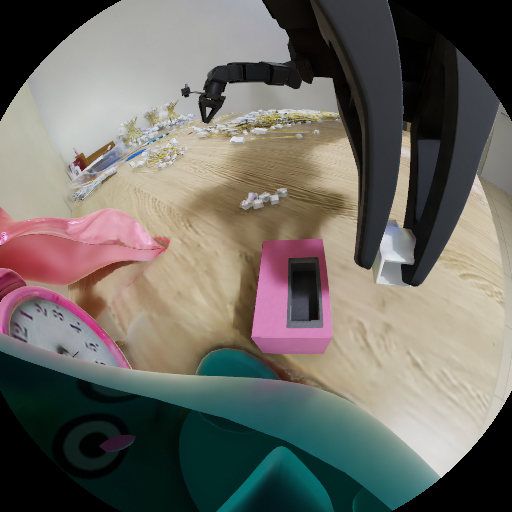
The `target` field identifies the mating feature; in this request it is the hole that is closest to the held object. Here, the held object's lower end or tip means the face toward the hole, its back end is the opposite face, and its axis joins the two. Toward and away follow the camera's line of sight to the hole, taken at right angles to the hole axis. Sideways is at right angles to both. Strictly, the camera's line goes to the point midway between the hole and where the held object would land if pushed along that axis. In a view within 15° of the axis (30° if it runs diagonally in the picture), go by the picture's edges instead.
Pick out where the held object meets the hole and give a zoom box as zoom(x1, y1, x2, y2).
zoom(220, 170, 430, 380)
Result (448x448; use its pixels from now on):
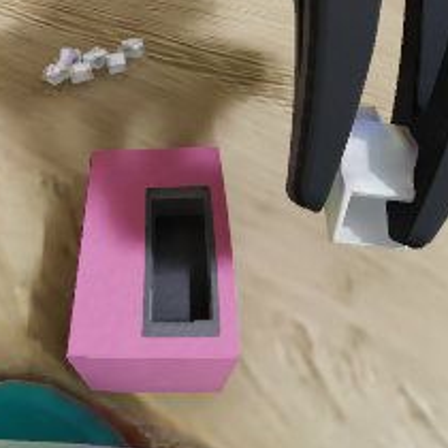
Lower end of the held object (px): (352, 186)
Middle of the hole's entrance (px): (180, 254)
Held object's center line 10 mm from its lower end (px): (368, 118)
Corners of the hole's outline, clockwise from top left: (151, 199), (205, 197), (213, 320), (149, 321)
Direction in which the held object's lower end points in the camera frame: [0.11, 0.84, 0.53]
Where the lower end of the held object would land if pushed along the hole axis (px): (306, 278)
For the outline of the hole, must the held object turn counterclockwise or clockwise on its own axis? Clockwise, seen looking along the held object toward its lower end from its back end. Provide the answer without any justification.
Counterclockwise
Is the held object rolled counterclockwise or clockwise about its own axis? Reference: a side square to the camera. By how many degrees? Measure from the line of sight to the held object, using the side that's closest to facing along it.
Counterclockwise, 17 degrees
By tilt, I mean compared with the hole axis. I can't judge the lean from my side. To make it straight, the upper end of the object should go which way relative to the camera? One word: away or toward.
toward
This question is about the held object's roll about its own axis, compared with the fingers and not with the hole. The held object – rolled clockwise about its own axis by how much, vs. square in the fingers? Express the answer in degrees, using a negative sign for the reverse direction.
-8
